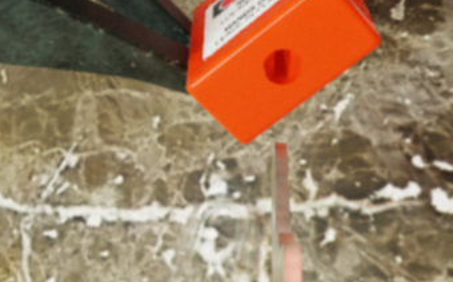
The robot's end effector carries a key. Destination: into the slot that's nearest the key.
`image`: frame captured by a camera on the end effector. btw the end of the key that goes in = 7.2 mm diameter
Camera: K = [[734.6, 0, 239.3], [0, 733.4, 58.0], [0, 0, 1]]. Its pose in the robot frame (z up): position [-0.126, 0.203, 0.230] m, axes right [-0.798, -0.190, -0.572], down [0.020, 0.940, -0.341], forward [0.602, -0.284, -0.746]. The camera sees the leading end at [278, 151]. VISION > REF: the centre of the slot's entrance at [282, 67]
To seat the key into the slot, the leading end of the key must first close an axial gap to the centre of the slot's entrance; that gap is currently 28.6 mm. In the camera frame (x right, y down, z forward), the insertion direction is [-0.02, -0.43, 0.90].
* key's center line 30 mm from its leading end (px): [281, 268]
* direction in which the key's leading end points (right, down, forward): [0.03, -0.44, 0.90]
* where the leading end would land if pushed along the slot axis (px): [269, 77]

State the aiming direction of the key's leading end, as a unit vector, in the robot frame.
[0.51, -0.67, -0.54]

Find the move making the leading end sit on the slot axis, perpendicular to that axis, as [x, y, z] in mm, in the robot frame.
[-3.0, -2.4, -0.1]

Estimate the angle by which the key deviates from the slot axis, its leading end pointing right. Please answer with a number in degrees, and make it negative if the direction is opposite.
3

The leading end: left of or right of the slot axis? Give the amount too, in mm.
left, 3 mm

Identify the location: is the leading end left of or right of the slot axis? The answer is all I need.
left

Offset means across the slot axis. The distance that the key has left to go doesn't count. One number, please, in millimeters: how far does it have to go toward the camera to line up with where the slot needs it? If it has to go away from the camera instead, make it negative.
+2 mm

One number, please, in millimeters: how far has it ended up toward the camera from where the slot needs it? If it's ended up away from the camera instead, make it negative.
-2 mm

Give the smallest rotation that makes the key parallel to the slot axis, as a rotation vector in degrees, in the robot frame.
[-1, -2, 2]
